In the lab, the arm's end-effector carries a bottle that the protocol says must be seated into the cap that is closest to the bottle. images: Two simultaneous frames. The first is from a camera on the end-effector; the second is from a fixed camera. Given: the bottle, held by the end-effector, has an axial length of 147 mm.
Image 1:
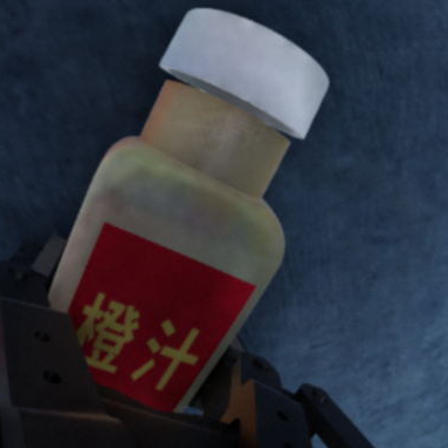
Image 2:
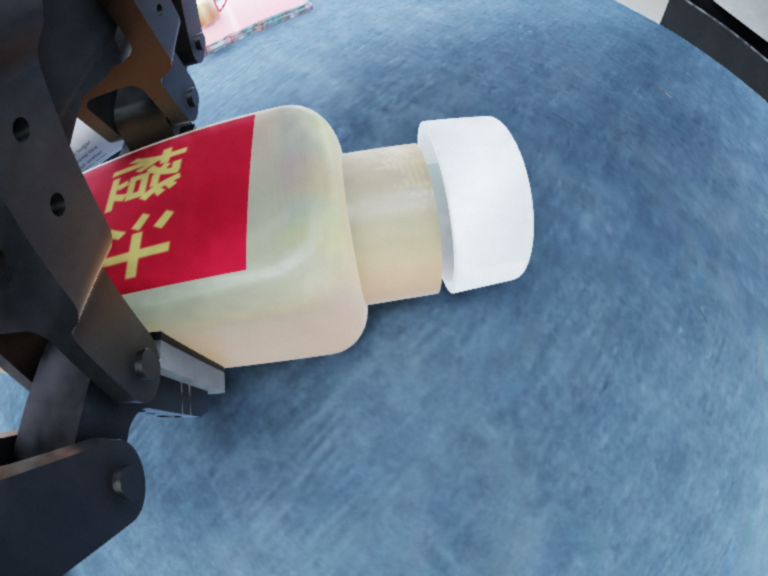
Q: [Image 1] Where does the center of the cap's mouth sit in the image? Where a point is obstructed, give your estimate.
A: (232, 100)

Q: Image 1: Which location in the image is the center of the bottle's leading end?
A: (228, 110)

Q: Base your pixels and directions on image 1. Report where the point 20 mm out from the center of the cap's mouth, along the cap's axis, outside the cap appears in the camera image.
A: (196, 170)

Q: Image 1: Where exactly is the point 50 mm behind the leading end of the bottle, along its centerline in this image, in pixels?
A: (147, 275)

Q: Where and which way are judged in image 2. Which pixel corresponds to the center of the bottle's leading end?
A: (424, 218)

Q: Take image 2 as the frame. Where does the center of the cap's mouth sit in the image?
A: (435, 207)

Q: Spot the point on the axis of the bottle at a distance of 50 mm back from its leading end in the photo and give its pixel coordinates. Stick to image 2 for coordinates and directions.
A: (218, 255)

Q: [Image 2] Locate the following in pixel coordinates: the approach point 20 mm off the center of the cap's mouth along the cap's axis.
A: (348, 223)

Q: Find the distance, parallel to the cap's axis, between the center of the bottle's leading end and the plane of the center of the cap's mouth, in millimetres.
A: 3 mm

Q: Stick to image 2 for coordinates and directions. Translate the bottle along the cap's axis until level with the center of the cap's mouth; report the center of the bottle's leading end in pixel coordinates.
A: (435, 216)

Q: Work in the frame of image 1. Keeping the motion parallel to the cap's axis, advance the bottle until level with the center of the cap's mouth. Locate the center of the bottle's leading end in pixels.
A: (233, 101)

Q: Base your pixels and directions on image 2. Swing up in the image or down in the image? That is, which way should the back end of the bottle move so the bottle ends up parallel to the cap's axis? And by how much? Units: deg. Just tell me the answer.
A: down, 1.5°

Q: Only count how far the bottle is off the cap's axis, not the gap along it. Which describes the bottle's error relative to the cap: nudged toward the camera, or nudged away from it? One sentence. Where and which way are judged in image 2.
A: It's nudged away from the camera.

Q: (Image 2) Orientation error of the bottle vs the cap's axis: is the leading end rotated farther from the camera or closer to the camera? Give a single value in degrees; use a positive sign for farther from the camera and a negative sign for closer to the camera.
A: 2.4

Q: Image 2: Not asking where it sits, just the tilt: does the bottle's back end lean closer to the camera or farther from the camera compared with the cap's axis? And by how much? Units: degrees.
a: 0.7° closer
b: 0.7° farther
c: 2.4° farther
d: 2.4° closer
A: d
